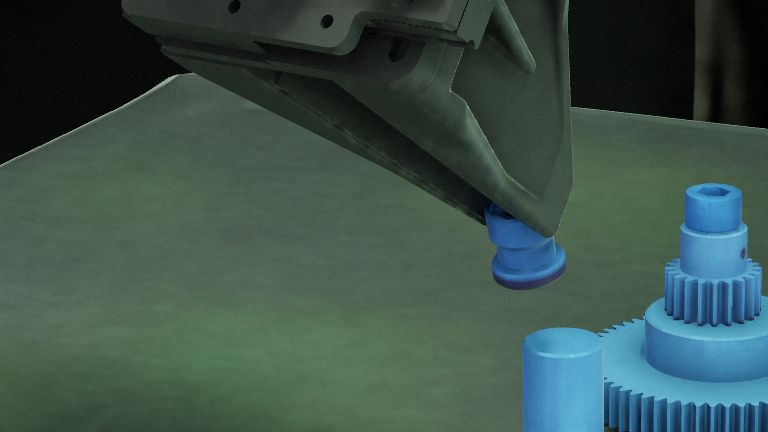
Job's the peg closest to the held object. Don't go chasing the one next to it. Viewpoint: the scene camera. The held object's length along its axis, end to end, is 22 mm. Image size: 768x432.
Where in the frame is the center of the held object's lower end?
[530, 272]
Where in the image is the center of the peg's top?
[563, 340]
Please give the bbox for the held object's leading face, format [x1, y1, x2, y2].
[493, 253, 567, 291]
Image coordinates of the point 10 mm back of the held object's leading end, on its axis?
[522, 226]
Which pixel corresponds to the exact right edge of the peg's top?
[604, 340]
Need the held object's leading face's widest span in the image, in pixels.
75 px
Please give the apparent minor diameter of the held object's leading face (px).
36 px
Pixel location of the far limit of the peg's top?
[562, 326]
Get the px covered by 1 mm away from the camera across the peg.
1.8
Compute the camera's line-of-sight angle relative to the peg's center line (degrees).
69°
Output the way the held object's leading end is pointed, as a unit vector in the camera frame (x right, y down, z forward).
[0.18, 0.87, 0.46]
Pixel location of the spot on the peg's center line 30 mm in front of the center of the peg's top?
[562, 194]
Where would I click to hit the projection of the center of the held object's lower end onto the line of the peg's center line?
[563, 261]
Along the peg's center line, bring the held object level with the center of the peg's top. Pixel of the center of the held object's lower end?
[530, 351]
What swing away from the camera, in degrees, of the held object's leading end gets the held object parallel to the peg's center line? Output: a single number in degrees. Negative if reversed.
-10
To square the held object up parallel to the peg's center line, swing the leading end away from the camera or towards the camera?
Towards
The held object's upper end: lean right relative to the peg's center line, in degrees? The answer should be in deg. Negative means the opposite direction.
-8
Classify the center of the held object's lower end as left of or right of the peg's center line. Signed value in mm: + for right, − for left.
-6.3
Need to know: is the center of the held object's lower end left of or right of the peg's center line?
Left
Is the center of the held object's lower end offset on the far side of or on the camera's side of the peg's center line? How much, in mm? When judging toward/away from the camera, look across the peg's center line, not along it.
Camera's side, 6.0 mm
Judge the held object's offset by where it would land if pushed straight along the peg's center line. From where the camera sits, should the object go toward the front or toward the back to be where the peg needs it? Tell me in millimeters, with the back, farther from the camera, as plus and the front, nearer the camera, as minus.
+6.0 mm
